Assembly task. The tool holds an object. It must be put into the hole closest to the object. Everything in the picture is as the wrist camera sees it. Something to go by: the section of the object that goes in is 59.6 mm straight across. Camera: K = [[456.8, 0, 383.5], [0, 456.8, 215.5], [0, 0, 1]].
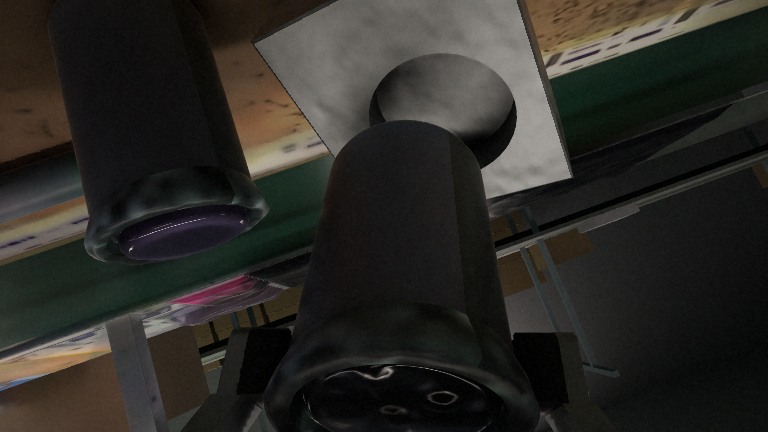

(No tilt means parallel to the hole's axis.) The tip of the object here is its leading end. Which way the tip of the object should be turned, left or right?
It should be turned to the right.
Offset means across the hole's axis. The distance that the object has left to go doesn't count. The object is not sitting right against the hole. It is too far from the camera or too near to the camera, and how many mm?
Too far from the camera, by 13 mm.
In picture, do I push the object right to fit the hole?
Yes
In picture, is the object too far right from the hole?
No
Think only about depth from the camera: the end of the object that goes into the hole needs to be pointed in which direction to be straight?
Toward the camera
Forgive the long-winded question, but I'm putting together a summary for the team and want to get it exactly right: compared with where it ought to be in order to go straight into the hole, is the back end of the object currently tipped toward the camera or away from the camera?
Toward
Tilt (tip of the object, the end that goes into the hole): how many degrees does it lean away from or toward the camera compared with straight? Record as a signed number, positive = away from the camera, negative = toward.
5°
